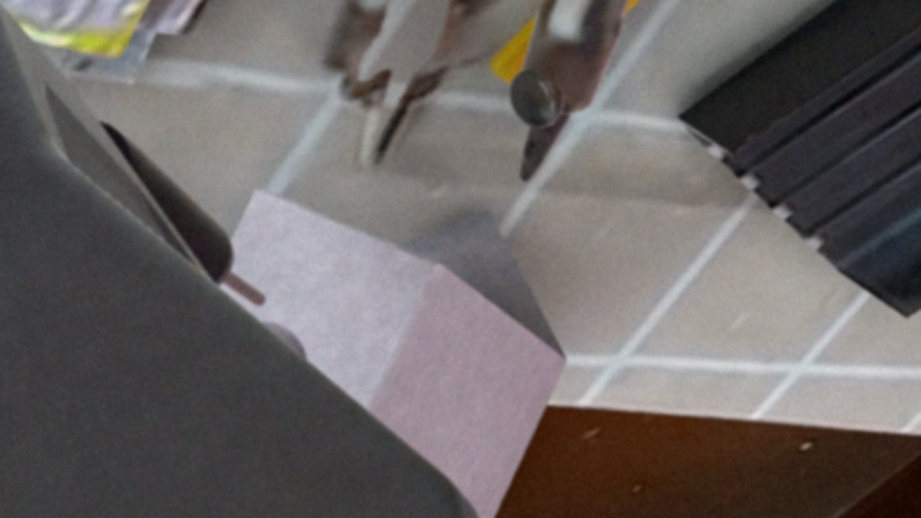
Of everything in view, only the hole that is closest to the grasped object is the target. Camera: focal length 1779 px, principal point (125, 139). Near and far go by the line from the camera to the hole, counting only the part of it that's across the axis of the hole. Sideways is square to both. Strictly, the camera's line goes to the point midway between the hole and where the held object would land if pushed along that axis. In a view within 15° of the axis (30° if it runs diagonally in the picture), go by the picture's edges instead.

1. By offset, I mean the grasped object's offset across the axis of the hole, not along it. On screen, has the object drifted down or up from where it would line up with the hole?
Up

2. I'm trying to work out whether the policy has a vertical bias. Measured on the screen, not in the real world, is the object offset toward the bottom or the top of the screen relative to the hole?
Top

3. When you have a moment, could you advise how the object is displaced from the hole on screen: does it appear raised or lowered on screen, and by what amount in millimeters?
Raised, 6.6 mm

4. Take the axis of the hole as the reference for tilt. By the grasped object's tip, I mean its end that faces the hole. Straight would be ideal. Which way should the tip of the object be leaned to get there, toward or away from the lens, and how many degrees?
Away from the lens, 3°

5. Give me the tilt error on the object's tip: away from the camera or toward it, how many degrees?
Toward the camera, 3°

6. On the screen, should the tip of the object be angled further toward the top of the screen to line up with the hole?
Yes

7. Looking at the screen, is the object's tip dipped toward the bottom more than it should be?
Yes

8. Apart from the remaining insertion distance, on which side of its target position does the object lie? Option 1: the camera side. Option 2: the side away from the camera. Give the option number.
1

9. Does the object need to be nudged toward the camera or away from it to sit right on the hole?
Away from it
